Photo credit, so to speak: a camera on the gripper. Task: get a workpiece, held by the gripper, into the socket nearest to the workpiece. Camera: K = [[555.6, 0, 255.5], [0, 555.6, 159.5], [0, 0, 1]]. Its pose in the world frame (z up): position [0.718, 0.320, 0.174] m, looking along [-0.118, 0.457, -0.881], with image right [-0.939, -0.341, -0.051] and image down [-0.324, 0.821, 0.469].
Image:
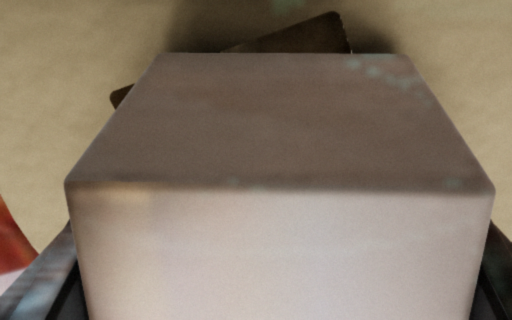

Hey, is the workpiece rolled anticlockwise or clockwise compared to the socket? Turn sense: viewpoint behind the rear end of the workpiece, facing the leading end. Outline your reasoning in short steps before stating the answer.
Across its leading end, its midline runs from (166, 162) to (397, 166)
Matched to the socket, that would run from (176, 197) to (393, 128)
So it's rolled about 21° clockwise
=> clockwise

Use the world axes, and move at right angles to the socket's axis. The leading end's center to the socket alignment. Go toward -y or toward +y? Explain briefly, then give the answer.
Move to the right ≈ -4.7 mm, along [-0.95, -0.31, 0.00]
Move further from the camera ≈ 0.3 mm, along [-0.31, 0.95, 0.00]
y: -4.7 × -0.31 + 0.3 × 0.95 = 1.7 mm
=> +y

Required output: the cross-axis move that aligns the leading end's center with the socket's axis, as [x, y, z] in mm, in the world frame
[4.4, 1.7, 0.0]

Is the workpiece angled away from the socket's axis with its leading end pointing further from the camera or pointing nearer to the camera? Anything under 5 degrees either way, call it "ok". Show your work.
Leading end at (280, 164)
50 mm back along its center line: (275, 305)
If it were straight, that would be at (276, 309)
The difference has a component of 3.5 px nearer to the camera
At about 4.61 px/mm, that's 3.5 / 4.61 = 0.8 mm
Its rear end leans asin(0.8 / 50) = 1° that way, so its leading end points further from the camera
=> ok

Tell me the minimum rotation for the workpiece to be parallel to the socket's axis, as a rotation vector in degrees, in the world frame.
[-1, 0, 0]

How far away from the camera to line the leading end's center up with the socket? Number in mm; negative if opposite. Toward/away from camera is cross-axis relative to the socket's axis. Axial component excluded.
0.3

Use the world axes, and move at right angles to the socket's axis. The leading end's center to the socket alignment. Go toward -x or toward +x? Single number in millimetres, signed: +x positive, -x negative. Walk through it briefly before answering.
Move to the right ≈ -4.7 mm, along [-0.95, -0.31, 0.00]
Move further from the camera ≈ 0.3 mm, along [-0.31, 0.95, 0.00]
x: -4.7 × -0.95 + 0.3 × -0.31 = 4.4 mm
=> 4.4

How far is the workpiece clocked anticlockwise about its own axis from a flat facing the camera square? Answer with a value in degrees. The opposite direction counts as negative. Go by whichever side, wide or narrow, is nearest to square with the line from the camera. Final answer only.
1
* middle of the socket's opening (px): (261, 158)
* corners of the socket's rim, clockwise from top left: (106, 93), (337, 8), (403, 217), (203, 273)
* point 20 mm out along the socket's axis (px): (257, 200)
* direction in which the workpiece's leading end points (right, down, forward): [0.05, -0.46, 0.89]

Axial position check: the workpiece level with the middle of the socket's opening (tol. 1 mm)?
no
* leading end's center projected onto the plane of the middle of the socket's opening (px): (280, 158)
